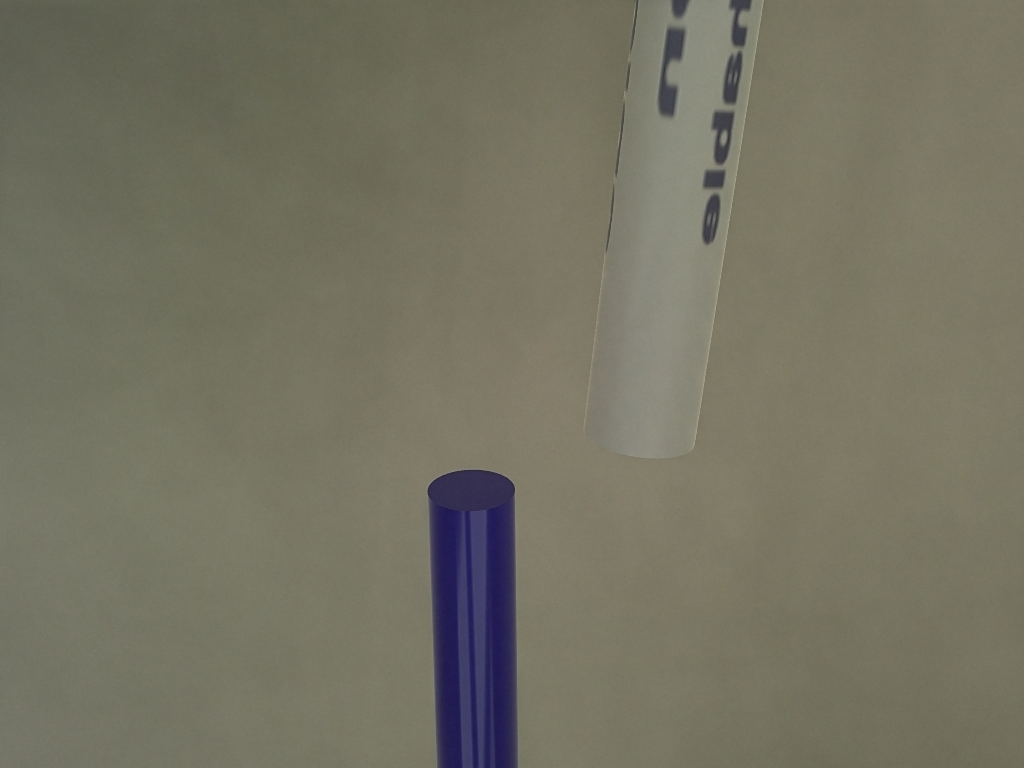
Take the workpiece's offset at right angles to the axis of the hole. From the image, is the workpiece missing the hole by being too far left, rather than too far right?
Yes
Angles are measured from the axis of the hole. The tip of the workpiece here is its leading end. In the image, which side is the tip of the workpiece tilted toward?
Left
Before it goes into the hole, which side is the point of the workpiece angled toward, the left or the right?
It's angled toward the left.
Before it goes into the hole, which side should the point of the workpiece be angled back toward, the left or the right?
It should be angled back toward the right.
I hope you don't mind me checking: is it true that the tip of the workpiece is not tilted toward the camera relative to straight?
No
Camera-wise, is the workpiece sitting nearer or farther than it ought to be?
nearer
